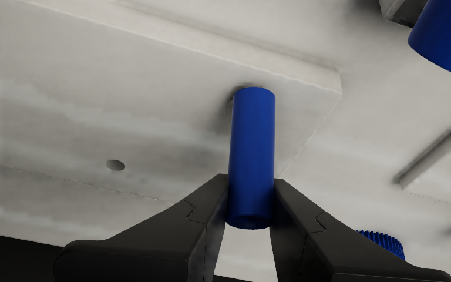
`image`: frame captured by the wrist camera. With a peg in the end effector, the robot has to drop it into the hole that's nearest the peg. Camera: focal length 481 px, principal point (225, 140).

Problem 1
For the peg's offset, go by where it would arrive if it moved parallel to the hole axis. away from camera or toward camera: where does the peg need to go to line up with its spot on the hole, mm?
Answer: away from camera, 10.9 mm
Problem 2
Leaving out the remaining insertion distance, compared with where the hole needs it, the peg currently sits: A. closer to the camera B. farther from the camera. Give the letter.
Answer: A
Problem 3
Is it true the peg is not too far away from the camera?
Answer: Yes
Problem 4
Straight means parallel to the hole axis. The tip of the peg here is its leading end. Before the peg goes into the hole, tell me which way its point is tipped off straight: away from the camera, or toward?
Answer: Toward
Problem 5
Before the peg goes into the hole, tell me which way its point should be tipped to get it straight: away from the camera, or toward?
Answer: Away
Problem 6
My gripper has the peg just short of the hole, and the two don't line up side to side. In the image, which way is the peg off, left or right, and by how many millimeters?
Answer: Right, 3.2 mm
